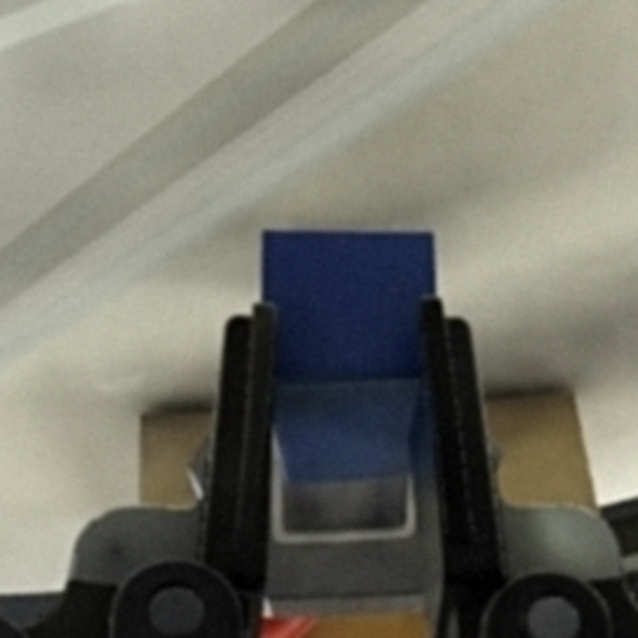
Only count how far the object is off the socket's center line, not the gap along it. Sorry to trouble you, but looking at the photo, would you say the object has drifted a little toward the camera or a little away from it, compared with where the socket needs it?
toward
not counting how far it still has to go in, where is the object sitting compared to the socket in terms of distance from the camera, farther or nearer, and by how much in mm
nearer, 5.1 mm
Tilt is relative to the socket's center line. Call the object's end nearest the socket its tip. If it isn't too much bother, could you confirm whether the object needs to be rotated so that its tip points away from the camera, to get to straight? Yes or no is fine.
Yes
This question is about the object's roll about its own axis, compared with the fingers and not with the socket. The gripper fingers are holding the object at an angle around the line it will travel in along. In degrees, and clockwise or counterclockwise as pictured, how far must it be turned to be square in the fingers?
4 degrees, clockwise
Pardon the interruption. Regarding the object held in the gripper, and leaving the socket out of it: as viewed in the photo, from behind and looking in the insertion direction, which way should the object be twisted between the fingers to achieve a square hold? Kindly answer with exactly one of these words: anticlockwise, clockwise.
clockwise
